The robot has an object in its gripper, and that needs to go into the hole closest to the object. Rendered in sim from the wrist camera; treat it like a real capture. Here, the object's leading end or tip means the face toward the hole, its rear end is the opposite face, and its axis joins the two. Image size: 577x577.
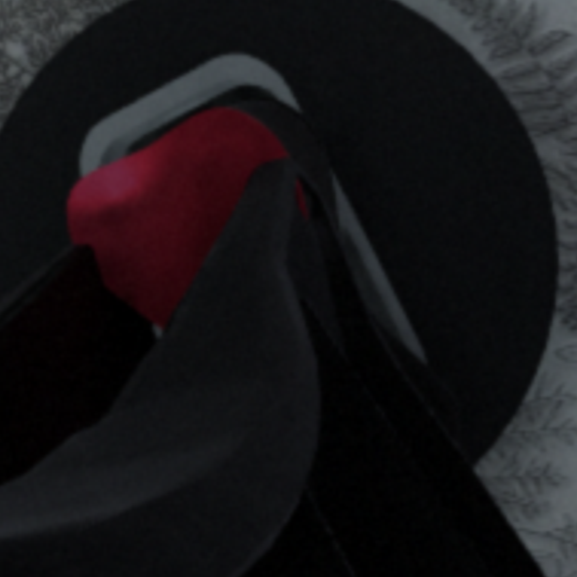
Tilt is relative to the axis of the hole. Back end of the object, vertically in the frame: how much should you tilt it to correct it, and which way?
5°, up

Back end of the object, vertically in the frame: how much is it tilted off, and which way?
5°, down

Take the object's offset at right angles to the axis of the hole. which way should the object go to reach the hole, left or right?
left

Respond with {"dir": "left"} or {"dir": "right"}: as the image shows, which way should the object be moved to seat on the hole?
{"dir": "left"}

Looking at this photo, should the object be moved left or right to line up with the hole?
It should be moved left.

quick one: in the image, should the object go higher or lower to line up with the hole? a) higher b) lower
a
